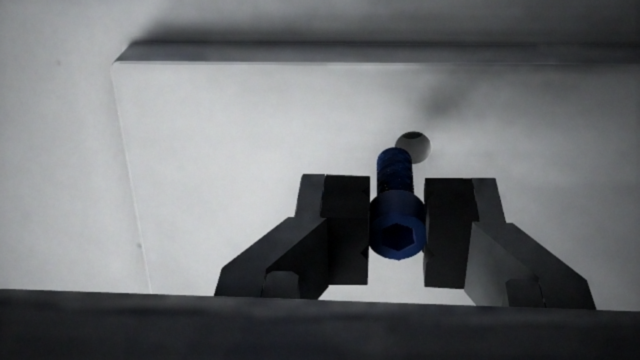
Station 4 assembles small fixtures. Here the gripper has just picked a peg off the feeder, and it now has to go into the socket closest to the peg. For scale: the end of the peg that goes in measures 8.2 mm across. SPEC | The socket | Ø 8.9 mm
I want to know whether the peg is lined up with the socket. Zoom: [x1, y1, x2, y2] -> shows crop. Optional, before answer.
[320, 100, 500, 280]
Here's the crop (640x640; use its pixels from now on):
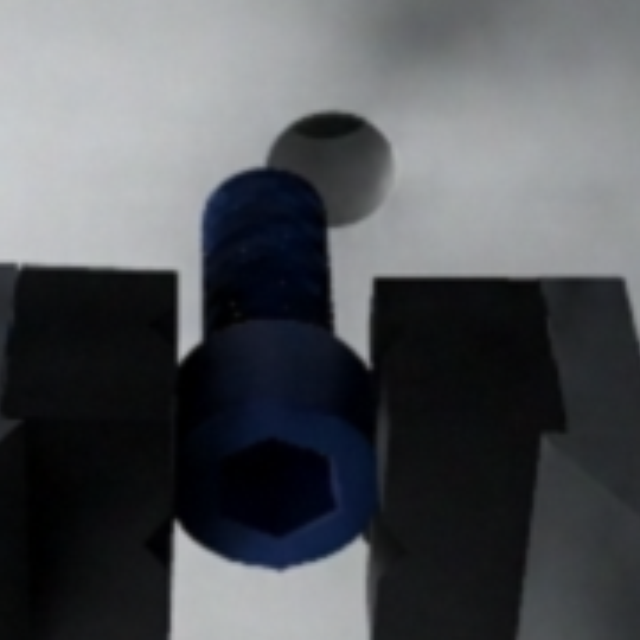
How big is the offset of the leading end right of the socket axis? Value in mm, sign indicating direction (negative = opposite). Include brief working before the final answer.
Leading end at (263, 214), socket at (331, 171)
Gap along the axis ≈ 11.0 mm
Pushed straight in, it lands at (261, 142)
Its miss has a component of 67.9 px left
Scale that way ≈ 14.21 px/mm
Offset = 67.9 / 14.21 = 4.8 mm
Answer: -4.8
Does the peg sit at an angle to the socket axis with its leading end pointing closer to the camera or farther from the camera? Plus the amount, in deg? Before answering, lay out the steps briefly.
If it were straight, the peg would be seen about 28° from end-on
It's seen about 34° from end-on
Its back end leans 34 - 28 = 6° farther from the camera, so its leading end points closer to the camera
Answer: Closer, 6°
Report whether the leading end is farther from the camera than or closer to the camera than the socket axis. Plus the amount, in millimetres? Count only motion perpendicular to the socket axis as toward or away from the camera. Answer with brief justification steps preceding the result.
Leading end at (263, 214), socket at (331, 171)
Gap along the axis ≈ 11.0 mm
Pushed straight in, it lands at (261, 142)
Its miss has a component of 32.8 px closer to the camera
Scale that way ≈ 12.62 px/mm
Offset = 32.8 / 12.62 = 2.6 mm
Answer: Closer, 2.6 mm
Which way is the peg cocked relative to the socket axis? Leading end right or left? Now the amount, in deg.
0°
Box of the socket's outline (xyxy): [268, 114, 394, 226]
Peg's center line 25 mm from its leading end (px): (273, 450)
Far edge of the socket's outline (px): (333, 227)
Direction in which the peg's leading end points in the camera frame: [0.06, -0.58, 0.81]
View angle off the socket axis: 27°
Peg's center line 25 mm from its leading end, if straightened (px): (268, 415)
